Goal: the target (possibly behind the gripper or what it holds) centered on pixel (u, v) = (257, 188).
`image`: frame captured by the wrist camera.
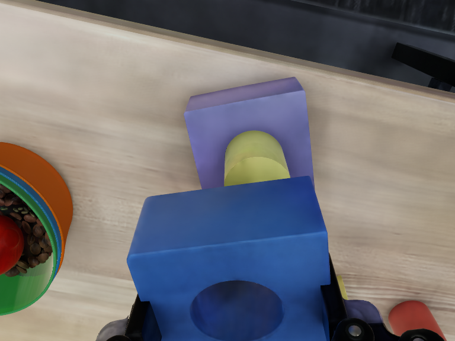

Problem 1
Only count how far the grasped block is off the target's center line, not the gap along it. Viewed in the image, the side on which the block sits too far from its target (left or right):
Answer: Left

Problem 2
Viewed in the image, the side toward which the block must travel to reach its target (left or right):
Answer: Right

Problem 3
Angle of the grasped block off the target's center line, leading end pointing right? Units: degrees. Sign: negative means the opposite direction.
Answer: 1

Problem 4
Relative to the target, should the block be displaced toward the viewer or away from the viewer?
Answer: Toward the viewer

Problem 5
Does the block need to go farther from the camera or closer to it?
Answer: Closer to the camera, by 13.2 mm.

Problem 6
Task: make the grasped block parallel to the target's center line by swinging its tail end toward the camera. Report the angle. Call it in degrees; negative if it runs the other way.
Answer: 6

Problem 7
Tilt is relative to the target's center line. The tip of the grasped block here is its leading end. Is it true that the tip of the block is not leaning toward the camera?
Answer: No

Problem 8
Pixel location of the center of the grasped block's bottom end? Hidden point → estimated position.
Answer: (237, 249)

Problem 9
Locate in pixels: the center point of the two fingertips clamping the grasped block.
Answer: (237, 262)

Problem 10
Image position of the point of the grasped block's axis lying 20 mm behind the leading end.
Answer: (237, 280)

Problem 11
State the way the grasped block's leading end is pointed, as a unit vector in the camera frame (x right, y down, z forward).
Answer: [0.02, -0.52, 0.86]

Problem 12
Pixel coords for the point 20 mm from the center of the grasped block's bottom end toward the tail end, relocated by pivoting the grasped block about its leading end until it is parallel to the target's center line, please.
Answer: (237, 277)

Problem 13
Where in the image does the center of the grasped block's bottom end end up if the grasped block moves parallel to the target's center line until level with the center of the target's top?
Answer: (236, 209)
